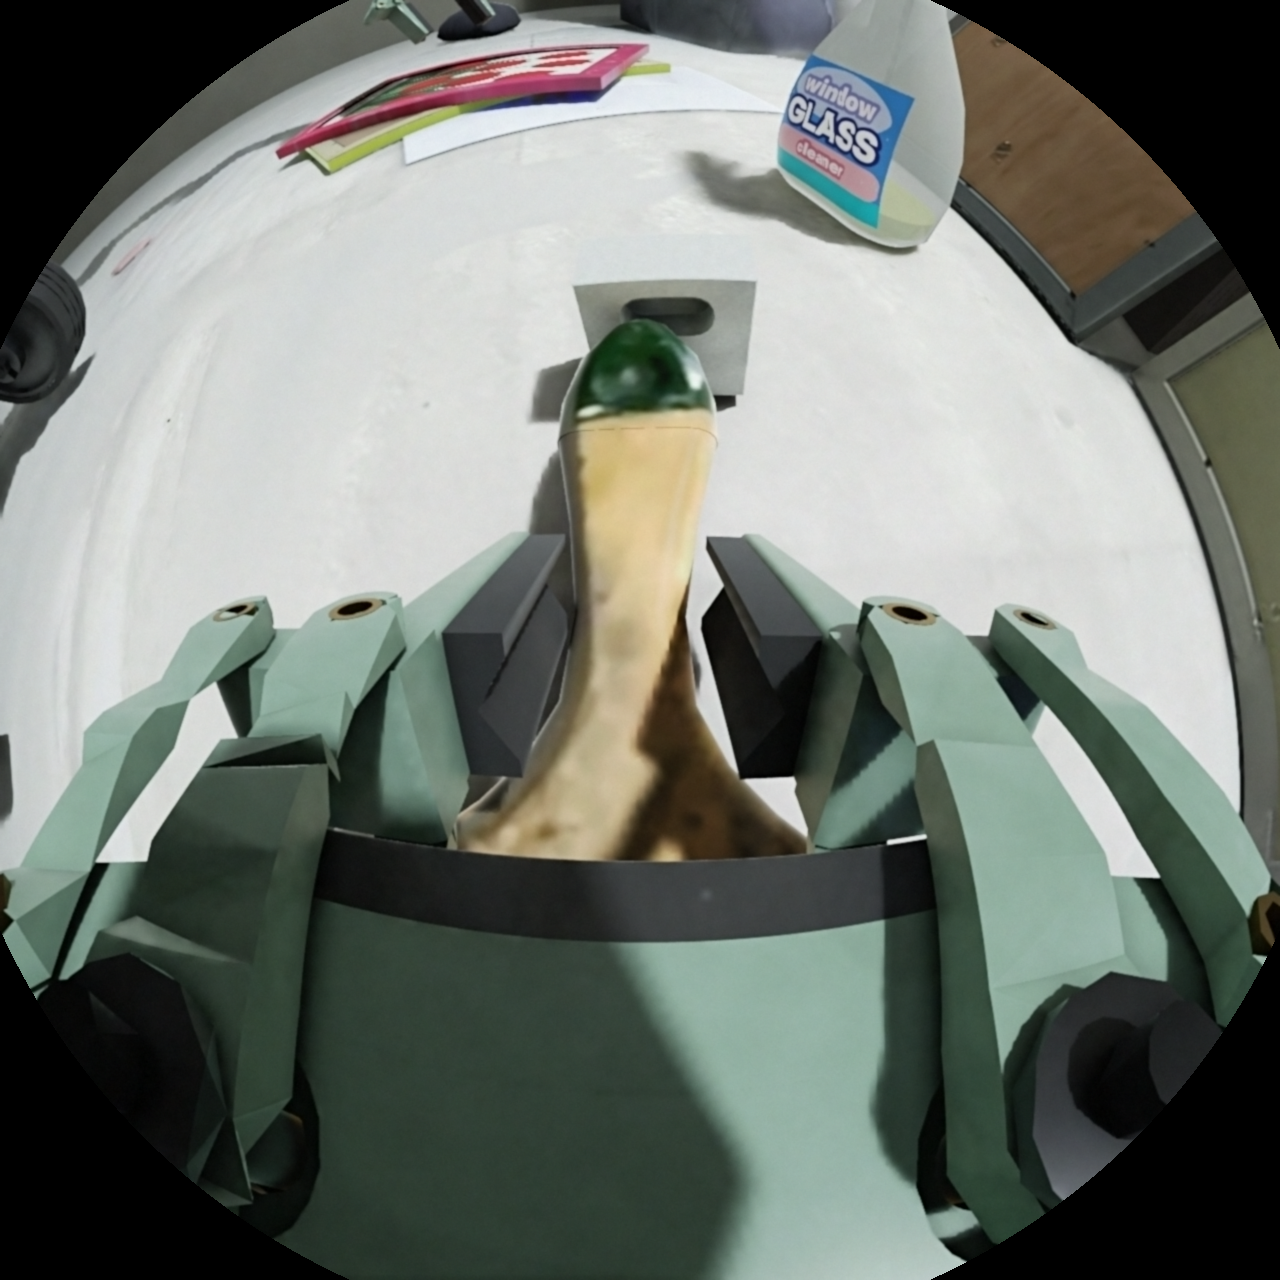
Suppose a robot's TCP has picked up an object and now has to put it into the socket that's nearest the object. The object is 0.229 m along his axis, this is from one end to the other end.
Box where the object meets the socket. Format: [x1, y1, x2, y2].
[470, 260, 840, 630]
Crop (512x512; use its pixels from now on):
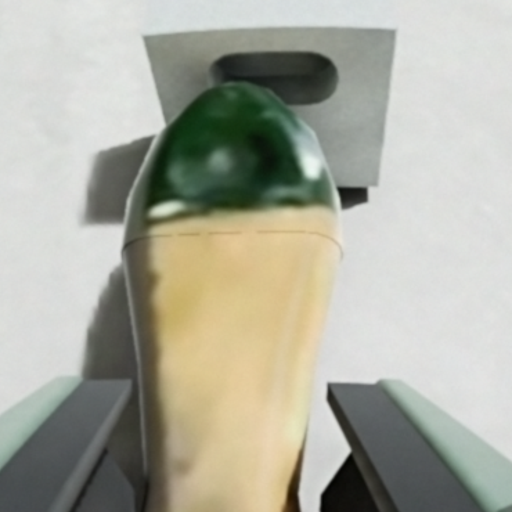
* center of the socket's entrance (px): (272, 79)
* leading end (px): (237, 87)
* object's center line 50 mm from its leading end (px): (228, 300)
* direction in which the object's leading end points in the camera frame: [0.03, -0.99, 0.15]
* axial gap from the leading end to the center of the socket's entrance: 1.2 mm
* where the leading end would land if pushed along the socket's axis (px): (237, 83)
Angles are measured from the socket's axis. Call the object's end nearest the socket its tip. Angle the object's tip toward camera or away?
away
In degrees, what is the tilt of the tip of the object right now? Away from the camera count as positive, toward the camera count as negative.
-3°
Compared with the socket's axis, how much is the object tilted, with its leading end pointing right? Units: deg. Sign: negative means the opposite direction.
-1
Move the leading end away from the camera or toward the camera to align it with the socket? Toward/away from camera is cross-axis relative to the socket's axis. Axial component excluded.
toward
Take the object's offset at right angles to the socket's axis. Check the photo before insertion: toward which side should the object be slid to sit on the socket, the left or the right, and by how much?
The right, 6.9 mm
